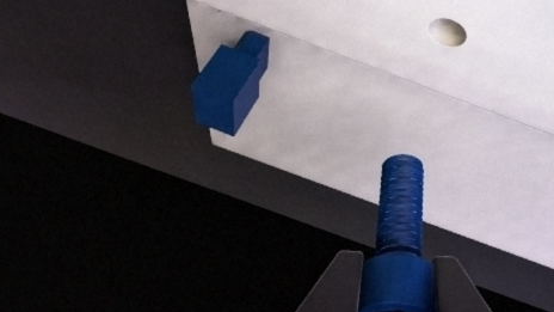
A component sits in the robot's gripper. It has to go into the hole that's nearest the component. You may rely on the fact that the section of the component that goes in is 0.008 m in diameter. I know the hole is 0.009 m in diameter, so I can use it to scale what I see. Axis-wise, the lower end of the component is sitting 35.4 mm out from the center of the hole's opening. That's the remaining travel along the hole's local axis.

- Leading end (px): [403, 166]
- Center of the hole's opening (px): [447, 33]
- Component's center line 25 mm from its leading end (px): [396, 297]
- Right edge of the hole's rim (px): [465, 39]
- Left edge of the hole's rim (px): [428, 26]
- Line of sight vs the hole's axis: 47°
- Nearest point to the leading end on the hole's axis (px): [400, 161]
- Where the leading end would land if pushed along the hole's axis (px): [448, 39]
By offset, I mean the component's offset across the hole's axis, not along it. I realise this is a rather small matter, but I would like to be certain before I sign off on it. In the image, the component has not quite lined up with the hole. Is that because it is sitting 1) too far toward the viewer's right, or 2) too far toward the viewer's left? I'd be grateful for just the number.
1
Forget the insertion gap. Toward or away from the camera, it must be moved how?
Toward the camera
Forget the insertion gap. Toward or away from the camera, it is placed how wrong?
Too far away from the camera
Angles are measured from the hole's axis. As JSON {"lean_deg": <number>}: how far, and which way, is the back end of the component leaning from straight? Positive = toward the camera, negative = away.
{"lean_deg": 7}
